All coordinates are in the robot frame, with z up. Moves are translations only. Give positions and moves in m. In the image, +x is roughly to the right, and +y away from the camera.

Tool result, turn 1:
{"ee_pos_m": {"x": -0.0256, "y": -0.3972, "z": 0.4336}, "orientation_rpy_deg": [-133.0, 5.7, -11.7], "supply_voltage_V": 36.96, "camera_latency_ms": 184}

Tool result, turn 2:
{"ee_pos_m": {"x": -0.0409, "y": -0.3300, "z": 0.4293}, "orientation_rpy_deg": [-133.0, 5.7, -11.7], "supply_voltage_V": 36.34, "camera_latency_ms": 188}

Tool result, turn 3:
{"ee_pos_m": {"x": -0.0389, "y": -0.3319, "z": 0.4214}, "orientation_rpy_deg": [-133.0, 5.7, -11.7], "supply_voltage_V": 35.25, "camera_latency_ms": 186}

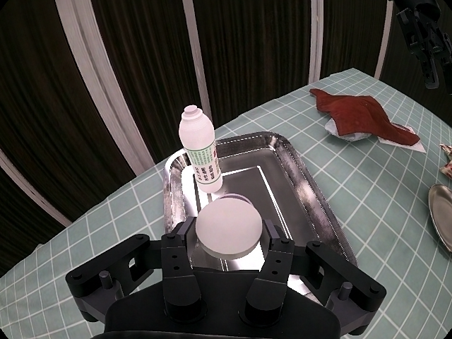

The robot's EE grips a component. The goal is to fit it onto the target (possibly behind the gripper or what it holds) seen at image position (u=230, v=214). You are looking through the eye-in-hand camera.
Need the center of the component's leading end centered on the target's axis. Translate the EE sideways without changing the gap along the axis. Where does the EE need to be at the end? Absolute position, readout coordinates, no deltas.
{"x": -0.0348, "y": -0.3119, "z": 0.4214}
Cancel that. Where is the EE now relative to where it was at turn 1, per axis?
{"x": -0.0133, "y": 0.0653, "z": -0.0122}
